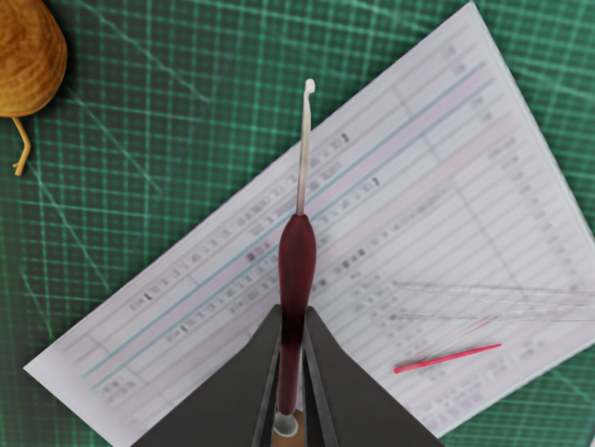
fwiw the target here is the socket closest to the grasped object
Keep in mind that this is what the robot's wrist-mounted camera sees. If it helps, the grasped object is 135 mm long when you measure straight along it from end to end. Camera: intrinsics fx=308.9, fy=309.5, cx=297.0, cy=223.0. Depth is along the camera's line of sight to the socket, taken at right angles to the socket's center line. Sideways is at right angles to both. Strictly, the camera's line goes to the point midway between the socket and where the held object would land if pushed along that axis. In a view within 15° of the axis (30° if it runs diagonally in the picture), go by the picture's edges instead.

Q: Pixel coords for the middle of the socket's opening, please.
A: (284, 423)
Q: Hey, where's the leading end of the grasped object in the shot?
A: (286, 411)
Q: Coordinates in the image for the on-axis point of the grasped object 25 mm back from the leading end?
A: (288, 376)
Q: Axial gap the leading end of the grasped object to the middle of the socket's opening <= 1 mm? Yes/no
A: Yes
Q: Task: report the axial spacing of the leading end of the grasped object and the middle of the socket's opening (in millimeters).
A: 0.9
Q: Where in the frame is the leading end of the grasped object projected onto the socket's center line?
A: (285, 422)
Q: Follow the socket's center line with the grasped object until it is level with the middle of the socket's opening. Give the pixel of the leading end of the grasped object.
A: (285, 412)
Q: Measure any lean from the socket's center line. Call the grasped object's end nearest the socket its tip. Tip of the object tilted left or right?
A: Right
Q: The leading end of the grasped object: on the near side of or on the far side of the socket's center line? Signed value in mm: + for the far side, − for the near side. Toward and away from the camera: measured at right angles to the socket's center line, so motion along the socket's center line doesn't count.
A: 4.1
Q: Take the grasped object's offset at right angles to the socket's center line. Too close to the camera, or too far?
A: Too far.
